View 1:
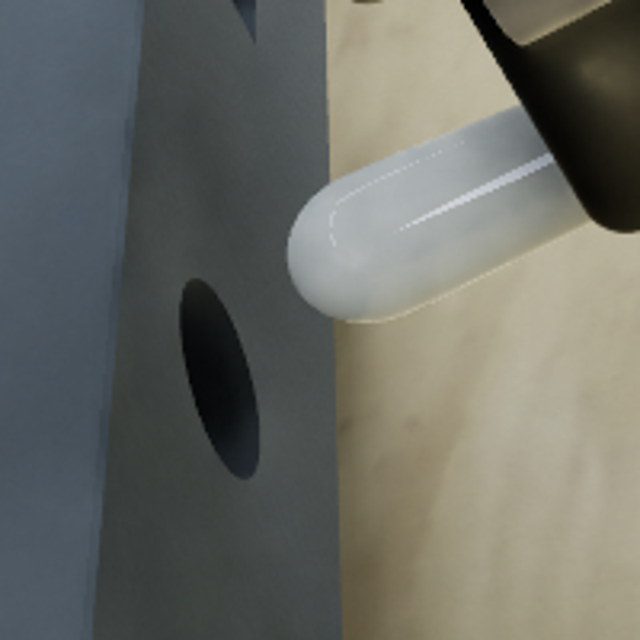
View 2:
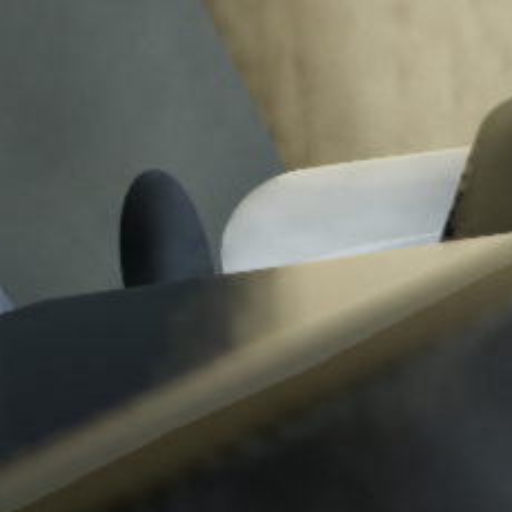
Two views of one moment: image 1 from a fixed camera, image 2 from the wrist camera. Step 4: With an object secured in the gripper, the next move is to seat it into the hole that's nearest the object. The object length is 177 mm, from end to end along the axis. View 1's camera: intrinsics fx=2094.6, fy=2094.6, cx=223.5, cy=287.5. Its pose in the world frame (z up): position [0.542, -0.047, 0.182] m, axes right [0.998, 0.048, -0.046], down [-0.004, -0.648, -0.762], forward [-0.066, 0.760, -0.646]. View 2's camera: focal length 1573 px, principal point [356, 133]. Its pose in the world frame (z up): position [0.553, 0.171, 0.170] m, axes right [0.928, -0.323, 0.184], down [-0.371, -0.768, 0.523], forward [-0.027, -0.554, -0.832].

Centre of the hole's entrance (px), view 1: [221, 378]
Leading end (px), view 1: [294, 280]
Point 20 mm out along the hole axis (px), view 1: [435, 317]
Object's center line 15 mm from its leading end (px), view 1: [449, 209]
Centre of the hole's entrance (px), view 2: [170, 271]
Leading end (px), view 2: [232, 264]
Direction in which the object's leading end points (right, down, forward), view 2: [-0.88, 0.17, 0.45]
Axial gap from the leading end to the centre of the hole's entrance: 8.9 mm
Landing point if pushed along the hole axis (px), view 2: [137, 279]
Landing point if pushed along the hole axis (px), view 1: [200, 308]

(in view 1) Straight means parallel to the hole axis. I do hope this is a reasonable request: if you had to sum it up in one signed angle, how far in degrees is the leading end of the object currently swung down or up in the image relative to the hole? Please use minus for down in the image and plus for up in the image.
-8°

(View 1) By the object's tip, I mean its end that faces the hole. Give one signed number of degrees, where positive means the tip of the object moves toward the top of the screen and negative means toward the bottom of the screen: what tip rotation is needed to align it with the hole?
8

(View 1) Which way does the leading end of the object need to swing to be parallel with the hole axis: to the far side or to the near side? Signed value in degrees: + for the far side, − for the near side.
0

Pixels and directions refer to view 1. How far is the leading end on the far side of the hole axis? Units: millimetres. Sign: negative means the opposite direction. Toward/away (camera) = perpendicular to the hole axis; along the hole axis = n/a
-0.1
